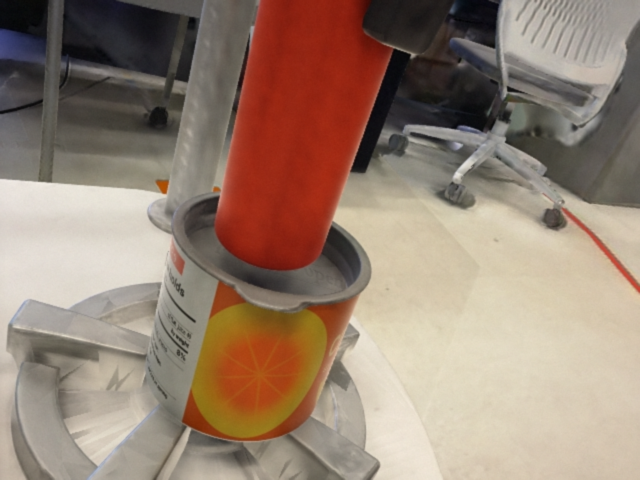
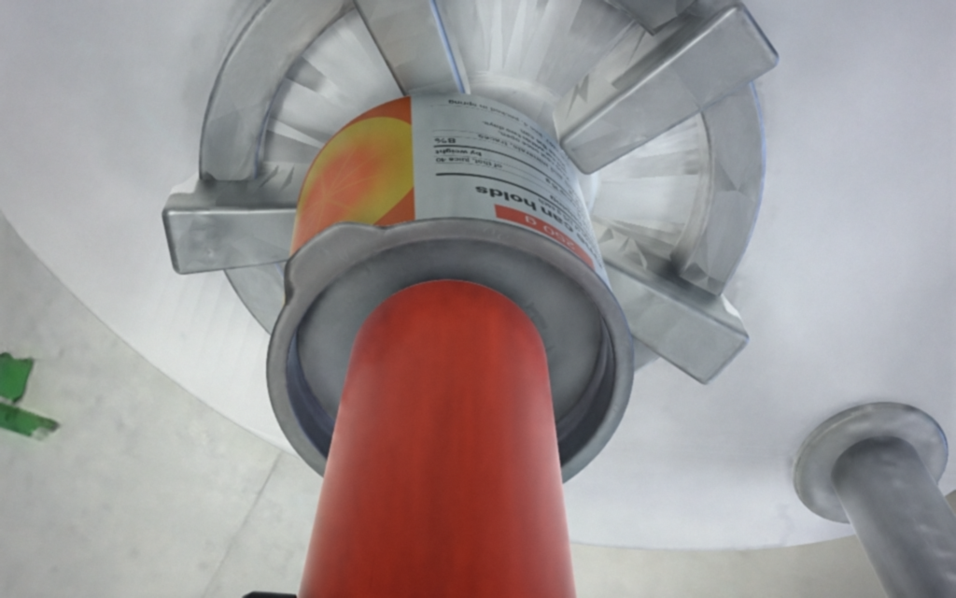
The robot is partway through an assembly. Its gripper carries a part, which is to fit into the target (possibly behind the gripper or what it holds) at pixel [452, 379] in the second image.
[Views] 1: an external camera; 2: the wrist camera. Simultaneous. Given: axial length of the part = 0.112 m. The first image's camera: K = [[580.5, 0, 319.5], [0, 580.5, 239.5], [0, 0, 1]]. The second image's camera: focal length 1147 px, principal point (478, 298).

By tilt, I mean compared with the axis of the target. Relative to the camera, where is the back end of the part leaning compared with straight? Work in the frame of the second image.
Toward the camera

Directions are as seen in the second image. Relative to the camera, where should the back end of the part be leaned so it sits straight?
Away from the camera

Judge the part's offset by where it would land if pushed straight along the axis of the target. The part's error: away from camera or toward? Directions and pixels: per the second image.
Toward the camera.

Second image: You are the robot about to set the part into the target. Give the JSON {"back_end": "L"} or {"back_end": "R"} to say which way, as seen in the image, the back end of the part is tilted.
{"back_end": "L"}

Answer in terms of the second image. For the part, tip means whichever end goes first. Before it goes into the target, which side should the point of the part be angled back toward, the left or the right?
It should be angled back toward the left.

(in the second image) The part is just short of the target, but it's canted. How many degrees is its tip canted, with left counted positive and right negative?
-2.1°
